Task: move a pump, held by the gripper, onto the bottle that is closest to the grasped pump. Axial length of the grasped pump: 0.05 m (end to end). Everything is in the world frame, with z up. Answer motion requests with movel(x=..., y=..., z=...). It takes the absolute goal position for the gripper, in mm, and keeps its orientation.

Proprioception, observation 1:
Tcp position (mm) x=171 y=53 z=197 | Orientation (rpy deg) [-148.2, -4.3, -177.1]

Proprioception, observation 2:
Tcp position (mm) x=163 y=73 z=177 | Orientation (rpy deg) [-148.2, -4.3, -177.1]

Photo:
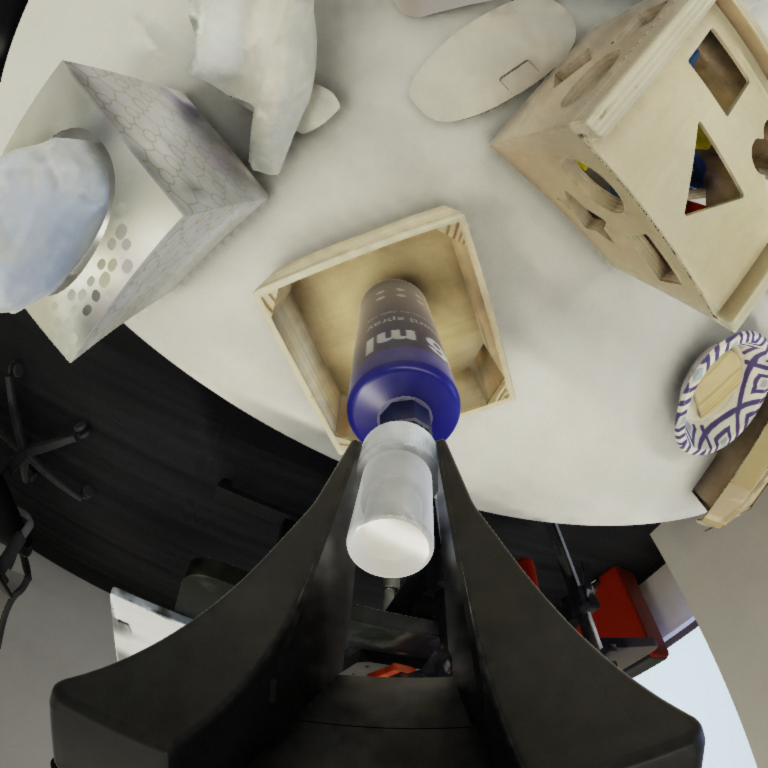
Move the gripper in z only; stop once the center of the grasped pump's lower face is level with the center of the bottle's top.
movel(x=163, y=73, z=160)
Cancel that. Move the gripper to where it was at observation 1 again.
movel(x=171, y=53, z=197)
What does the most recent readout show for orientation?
[-148.2, -4.3, -177.1]
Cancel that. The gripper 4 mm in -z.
movel(x=163, y=73, z=173)
